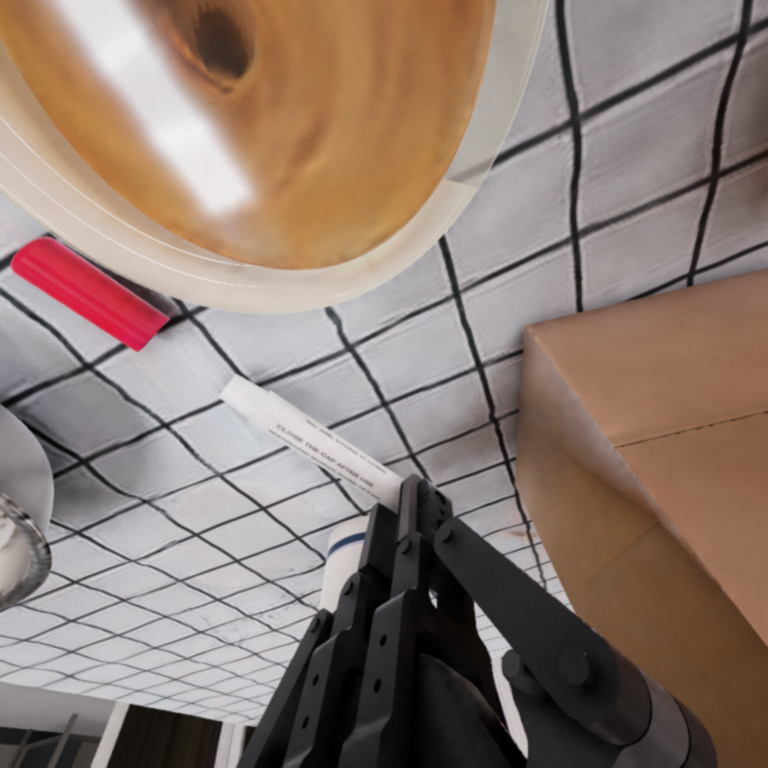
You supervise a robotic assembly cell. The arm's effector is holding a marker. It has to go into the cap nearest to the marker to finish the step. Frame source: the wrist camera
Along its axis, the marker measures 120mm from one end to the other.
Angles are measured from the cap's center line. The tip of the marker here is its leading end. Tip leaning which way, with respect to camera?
Away from the camera.
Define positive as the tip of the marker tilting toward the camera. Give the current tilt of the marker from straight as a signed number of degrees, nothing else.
-14
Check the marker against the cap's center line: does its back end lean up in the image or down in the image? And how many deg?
Up, 1°
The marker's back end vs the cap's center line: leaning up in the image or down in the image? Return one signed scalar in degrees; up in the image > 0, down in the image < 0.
1
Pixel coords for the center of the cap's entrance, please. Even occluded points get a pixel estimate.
x=154, y=335
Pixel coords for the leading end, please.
x=227, y=385
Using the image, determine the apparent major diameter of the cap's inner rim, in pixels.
39 px
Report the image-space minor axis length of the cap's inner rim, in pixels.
1 px
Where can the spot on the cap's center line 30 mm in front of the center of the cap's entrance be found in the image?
x=227, y=384
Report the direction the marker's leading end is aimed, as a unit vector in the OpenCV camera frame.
[-0.75, -0.58, -0.31]
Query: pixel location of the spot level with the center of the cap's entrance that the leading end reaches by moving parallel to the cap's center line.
x=153, y=335
